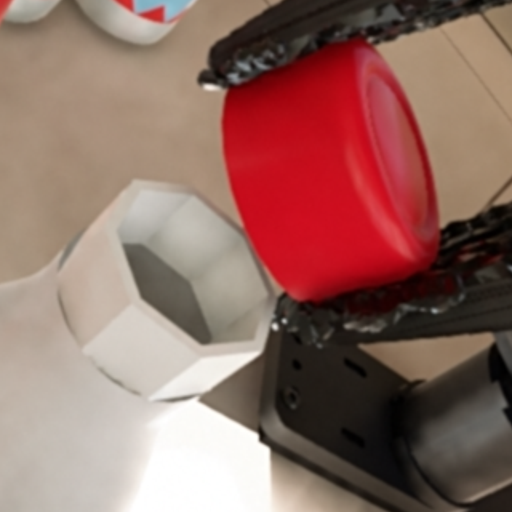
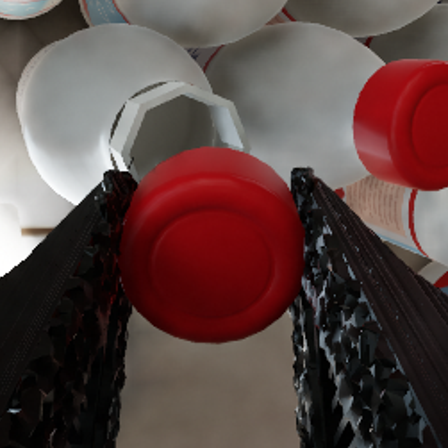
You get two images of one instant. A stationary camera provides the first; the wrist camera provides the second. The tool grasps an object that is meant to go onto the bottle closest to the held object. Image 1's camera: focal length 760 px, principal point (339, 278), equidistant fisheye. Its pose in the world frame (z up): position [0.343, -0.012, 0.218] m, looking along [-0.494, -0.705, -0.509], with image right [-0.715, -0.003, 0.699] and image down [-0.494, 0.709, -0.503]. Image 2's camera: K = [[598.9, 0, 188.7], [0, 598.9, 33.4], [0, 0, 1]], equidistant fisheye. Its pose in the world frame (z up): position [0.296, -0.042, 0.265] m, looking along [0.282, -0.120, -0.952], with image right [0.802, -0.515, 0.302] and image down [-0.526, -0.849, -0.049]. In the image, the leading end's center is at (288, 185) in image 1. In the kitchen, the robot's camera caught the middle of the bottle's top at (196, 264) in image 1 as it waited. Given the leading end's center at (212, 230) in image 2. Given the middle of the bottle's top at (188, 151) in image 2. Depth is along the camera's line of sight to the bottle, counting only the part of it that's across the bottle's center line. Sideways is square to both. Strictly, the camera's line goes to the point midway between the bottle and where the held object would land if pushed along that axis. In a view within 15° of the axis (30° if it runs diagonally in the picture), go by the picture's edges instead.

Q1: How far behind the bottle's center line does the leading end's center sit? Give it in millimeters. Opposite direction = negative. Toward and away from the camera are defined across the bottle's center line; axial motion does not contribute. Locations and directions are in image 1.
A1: 12.5
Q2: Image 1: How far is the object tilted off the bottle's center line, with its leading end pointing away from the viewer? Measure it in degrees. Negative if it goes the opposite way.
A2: -4.6
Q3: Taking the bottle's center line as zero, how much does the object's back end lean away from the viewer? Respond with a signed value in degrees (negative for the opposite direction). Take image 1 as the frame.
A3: 4.6
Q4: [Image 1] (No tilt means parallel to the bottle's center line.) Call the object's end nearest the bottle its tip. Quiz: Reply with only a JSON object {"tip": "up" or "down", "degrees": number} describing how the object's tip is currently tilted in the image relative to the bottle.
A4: {"tip": "up", "degrees": 20.5}
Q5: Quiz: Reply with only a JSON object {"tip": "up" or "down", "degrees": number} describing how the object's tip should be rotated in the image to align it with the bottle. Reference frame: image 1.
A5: {"tip": "down", "degrees": 20.5}
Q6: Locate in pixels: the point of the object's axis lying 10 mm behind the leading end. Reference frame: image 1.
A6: (364, 160)
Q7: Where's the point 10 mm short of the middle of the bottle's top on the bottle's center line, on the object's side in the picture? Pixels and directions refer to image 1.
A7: (253, 215)
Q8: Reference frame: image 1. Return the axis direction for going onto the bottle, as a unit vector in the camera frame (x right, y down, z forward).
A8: [-0.70, 0.50, 0.51]
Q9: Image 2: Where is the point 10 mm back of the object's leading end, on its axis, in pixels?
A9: (212, 255)
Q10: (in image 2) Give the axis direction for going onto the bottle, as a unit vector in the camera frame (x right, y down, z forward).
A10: [-0.30, 0.05, 0.95]
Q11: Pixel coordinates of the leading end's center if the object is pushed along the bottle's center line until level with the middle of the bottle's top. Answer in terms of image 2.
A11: (196, 218)
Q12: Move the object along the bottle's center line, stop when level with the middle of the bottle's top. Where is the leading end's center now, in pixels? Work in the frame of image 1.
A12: (243, 223)
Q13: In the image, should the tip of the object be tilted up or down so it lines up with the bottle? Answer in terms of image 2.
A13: down
